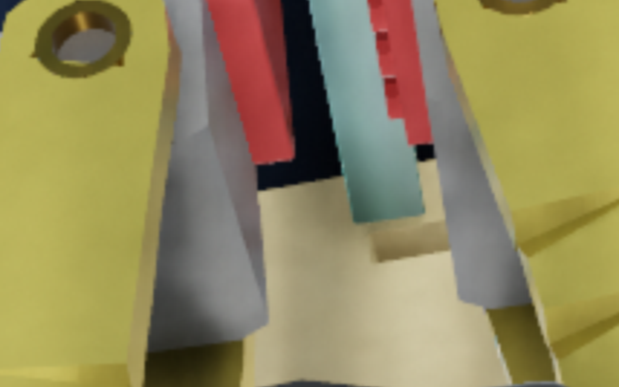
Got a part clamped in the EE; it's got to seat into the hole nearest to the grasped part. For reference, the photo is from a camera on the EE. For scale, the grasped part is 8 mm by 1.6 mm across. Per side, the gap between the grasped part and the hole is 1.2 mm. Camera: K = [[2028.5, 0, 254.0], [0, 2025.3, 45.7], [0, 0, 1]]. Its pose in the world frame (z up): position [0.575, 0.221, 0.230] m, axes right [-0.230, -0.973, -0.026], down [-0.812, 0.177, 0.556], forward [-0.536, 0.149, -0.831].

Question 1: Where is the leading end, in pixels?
x=389, y=215

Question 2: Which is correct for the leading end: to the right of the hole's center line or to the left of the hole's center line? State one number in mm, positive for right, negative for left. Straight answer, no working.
-2.0

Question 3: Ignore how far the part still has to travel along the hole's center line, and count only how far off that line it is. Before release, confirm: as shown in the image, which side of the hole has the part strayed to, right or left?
Left

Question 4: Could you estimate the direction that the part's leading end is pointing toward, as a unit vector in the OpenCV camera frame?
[0.17, 0.76, 0.63]

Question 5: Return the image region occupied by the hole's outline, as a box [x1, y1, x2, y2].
[367, 216, 465, 264]

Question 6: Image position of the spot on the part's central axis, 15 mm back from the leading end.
x=370, y=115

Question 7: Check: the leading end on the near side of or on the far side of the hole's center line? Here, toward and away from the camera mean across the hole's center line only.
far side

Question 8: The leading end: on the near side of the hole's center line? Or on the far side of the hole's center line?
far side

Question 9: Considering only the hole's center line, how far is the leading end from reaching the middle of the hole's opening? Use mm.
1.3 mm

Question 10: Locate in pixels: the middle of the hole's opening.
x=416, y=240

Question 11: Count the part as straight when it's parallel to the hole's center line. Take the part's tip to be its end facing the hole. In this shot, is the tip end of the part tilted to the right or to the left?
It's tilted to the left.

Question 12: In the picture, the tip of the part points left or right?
left

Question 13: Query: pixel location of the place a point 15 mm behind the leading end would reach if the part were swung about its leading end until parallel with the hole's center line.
x=363, y=138

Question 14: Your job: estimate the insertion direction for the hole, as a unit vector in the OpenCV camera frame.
[0.23, 0.60, 0.77]

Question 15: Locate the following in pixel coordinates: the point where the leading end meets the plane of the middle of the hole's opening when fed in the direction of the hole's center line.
x=391, y=221

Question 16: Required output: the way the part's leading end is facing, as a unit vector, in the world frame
[-0.99, 0.06, -0.11]

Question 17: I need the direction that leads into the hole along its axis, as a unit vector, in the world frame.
[-0.95, 0.00, -0.31]

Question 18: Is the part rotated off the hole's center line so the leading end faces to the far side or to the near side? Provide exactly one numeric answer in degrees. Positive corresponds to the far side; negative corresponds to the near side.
-11

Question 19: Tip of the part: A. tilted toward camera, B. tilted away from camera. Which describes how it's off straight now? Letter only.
A

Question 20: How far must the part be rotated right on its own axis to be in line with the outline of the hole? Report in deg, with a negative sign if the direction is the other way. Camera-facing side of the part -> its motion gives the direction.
0

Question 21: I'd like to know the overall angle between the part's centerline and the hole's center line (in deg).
13
